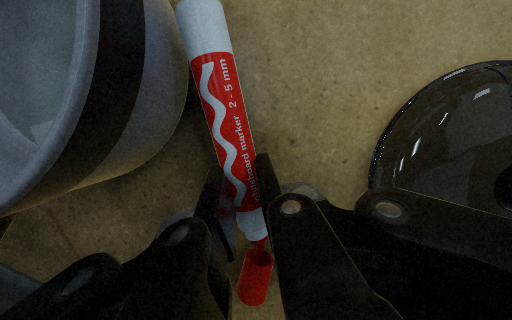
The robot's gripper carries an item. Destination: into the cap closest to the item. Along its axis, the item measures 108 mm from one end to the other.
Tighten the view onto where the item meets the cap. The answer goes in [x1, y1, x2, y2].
[200, 170, 340, 310]
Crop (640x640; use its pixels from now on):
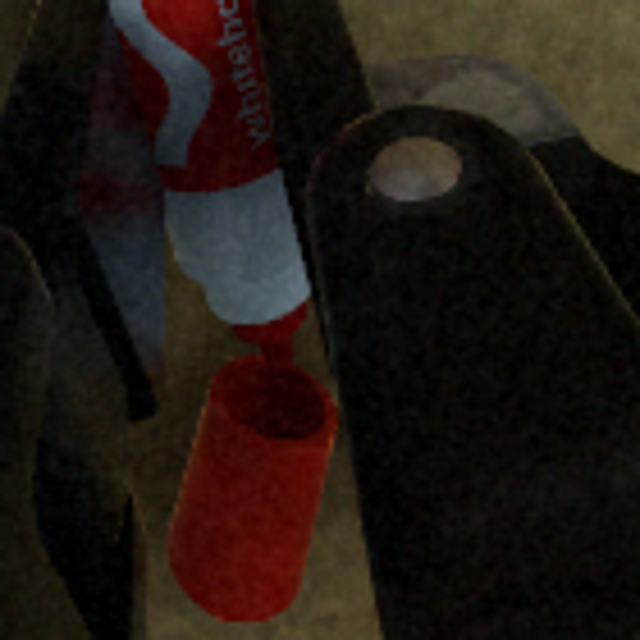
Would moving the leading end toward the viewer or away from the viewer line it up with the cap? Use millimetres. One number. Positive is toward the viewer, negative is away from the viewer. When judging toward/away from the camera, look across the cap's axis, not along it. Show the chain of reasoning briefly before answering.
Leading end at [280, 358], cap at [274, 398]
Gap along the axis ≈ 10.2 mm
Pushed straight in, it lands at [260, 437]
Its miss has a component of 41.2 px toward the viewer
Scale that way ≈ 5.79 px/mm
Offset = 41.2 / 5.79 = 7.1 mm
Answer: -7.1
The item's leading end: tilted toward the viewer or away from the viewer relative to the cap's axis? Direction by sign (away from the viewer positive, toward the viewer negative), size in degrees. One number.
11
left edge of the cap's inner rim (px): [222, 381]
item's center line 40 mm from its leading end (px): [195, 35]
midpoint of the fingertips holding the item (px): [198, 25]
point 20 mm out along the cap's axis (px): [310, 252]
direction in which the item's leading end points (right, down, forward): [0.22, 0.95, 0.23]
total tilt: 26°
